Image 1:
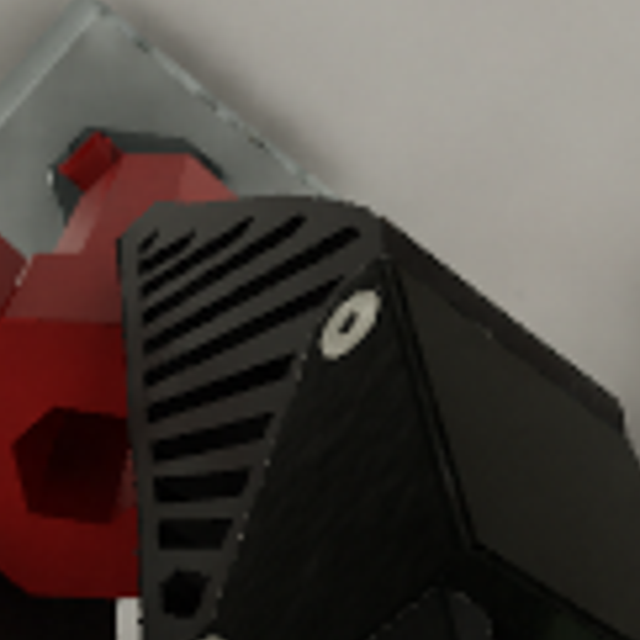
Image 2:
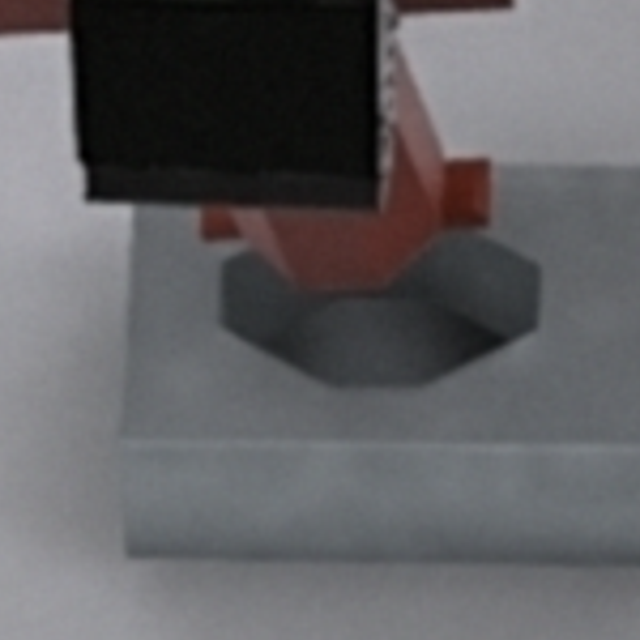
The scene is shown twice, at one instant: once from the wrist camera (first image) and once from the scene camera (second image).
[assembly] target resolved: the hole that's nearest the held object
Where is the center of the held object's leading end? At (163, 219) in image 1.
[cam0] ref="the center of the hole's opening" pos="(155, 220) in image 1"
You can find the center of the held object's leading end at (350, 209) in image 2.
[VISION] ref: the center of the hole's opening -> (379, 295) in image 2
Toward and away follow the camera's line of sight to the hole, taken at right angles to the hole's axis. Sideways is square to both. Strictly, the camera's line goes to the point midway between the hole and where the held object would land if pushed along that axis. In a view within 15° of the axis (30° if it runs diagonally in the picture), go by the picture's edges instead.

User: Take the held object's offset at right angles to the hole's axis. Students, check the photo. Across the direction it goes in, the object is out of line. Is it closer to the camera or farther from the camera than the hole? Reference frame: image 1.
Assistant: Closer

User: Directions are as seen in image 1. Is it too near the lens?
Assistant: Yes

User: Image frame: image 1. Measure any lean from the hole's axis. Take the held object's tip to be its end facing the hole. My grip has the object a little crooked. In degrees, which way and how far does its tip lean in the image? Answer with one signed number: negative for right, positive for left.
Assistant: -14.7°

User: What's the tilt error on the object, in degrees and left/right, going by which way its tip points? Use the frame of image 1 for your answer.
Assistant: 14.7° right
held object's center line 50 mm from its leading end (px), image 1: (107, 387)
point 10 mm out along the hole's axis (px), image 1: (165, 242)
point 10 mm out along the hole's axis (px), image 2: (375, 233)
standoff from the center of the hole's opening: 10.9 mm
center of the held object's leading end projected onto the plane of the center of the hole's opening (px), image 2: (354, 276)
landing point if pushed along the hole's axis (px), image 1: (152, 196)

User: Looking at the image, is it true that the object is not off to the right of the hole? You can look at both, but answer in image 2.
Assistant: Yes

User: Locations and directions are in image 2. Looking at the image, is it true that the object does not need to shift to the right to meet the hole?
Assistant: No

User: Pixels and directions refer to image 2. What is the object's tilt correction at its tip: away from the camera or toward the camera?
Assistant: The tip needs 11.5° toward the camera.

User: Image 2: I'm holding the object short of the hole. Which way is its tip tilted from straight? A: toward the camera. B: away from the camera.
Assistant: B
